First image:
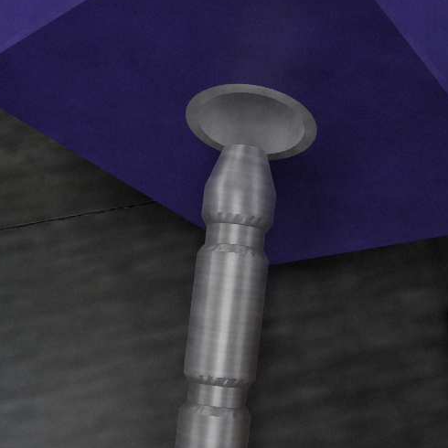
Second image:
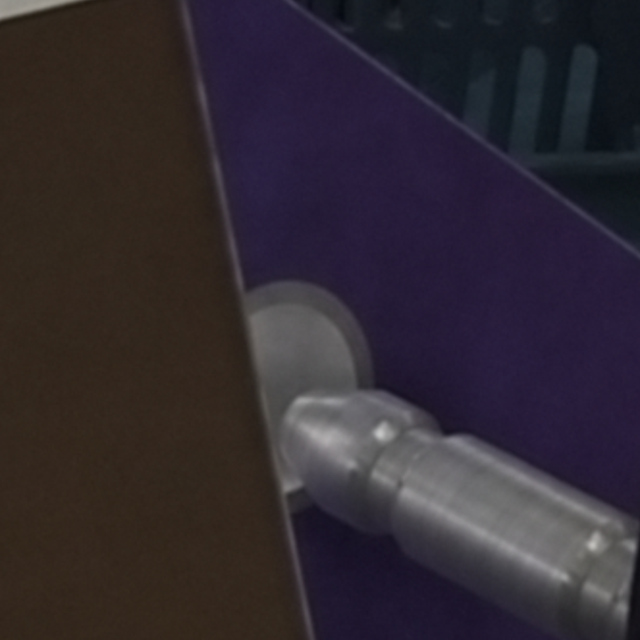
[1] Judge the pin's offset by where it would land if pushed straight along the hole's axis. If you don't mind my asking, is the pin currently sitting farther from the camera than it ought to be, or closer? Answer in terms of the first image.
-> farther

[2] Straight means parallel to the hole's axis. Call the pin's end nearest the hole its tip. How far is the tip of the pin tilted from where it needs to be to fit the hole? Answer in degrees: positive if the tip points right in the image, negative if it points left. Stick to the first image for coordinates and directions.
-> -2°

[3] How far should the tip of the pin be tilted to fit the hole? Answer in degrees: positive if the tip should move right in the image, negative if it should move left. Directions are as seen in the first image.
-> +2°

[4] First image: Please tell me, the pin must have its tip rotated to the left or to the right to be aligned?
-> To the right.

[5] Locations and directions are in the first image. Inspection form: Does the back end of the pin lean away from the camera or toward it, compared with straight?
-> The back end leans 14° away from the camera.

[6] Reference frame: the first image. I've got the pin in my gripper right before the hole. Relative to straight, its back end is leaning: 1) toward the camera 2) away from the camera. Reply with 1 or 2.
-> 2

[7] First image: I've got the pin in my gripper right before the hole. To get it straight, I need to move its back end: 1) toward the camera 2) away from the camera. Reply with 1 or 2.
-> 1
